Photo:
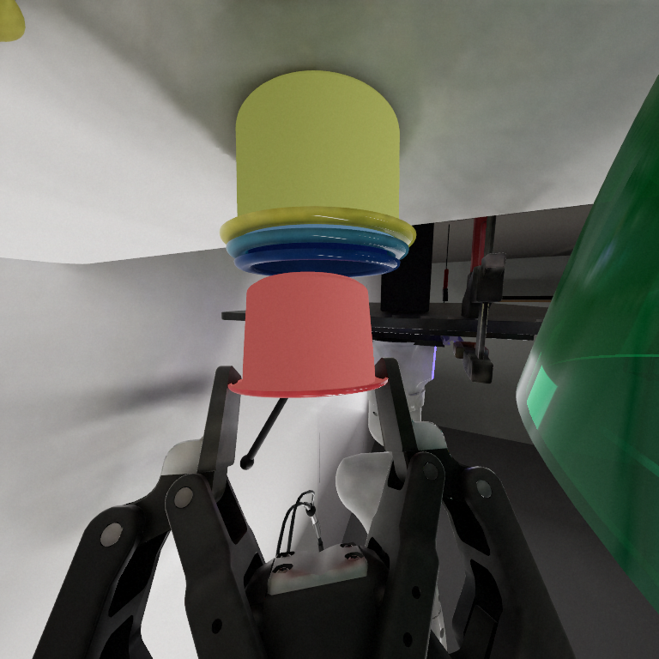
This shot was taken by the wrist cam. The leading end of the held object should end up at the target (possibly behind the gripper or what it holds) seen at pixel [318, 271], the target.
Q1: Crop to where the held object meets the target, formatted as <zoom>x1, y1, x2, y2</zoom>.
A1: <zoom>160, 180, 420, 440</zoom>
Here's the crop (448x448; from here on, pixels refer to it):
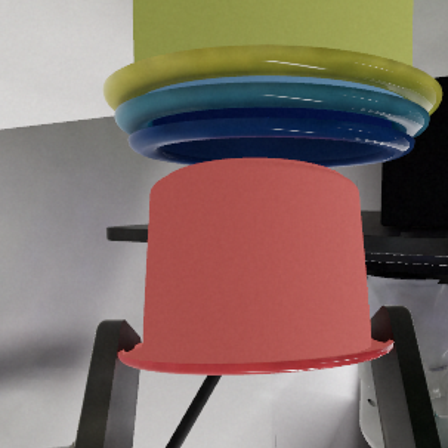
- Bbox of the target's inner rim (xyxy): [154, 138, 389, 168]
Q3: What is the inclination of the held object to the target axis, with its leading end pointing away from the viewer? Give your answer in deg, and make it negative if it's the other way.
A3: 14
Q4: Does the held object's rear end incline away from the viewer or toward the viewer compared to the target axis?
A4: Toward
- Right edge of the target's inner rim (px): (384, 158)
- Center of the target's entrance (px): (274, 157)
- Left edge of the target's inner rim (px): (158, 156)
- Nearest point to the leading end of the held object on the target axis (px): (274, 190)
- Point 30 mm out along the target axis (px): (274, 264)
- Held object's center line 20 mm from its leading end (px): (258, 262)
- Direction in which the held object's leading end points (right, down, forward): [-0.03, -0.99, 0.11]
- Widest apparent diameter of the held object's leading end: 199 px
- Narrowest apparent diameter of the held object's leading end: 58 px
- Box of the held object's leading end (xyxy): [154, 154, 354, 212]
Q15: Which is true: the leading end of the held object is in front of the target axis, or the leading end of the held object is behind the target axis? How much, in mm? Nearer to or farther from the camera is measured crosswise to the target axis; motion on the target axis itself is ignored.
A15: Unclear from this view: somewhere between 7.0 mm in front and 7.0 mm behind. A closer look or another angle would help.
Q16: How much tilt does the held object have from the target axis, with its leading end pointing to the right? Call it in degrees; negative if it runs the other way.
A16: -1
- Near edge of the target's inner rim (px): (277, 138)
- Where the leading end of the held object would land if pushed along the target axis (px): (256, 157)
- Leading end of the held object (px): (257, 190)
